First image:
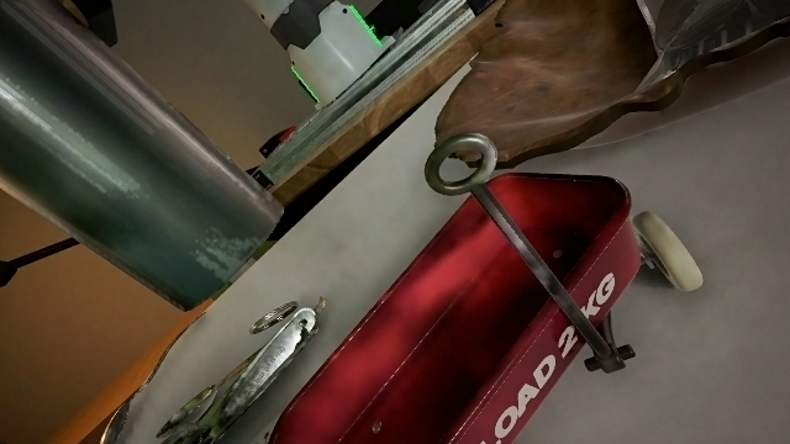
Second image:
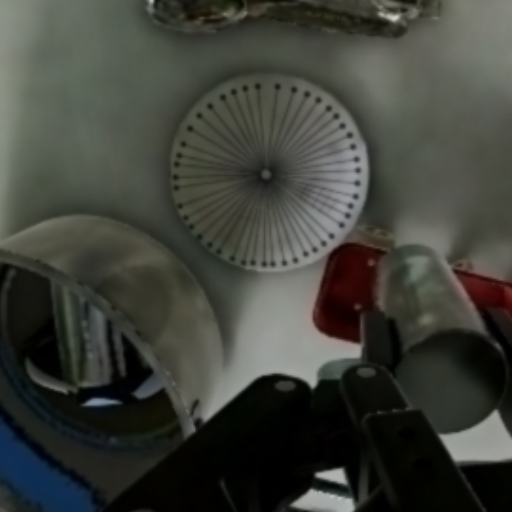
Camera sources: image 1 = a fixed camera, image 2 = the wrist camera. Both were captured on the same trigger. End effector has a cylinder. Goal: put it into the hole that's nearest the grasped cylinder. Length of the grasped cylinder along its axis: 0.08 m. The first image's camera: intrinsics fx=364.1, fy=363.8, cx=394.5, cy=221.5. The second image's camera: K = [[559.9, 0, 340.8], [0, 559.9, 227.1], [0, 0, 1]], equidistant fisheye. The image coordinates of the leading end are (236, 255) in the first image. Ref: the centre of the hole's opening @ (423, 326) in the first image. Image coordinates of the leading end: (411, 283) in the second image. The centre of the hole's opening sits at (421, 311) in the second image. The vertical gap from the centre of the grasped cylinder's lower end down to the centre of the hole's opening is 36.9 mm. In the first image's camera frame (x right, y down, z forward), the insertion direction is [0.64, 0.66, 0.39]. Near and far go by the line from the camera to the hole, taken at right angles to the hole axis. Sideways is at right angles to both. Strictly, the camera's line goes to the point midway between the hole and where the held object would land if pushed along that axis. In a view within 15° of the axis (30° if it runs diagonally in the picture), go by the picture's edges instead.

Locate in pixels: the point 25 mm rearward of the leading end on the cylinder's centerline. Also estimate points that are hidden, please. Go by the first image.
(142, 181)
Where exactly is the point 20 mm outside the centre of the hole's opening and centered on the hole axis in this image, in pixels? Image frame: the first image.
(364, 272)
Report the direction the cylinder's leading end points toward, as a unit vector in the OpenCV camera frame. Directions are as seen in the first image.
[0.64, 0.67, 0.38]
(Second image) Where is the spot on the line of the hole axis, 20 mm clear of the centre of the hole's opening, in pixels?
(427, 329)
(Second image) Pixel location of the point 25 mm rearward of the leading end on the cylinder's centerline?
(420, 306)
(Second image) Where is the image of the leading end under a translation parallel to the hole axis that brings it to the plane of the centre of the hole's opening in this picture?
(401, 255)
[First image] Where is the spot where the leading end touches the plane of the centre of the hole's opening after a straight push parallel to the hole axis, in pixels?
(343, 338)
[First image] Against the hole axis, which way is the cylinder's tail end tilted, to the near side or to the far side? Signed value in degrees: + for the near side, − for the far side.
0
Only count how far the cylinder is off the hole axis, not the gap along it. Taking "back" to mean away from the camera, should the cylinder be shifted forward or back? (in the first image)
forward
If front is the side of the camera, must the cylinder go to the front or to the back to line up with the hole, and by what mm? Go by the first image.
To the front, 25.7 mm.
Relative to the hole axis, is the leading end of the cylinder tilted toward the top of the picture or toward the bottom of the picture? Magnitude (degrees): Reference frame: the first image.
0°
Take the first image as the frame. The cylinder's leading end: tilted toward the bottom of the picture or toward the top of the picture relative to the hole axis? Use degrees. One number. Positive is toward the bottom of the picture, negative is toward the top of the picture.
0
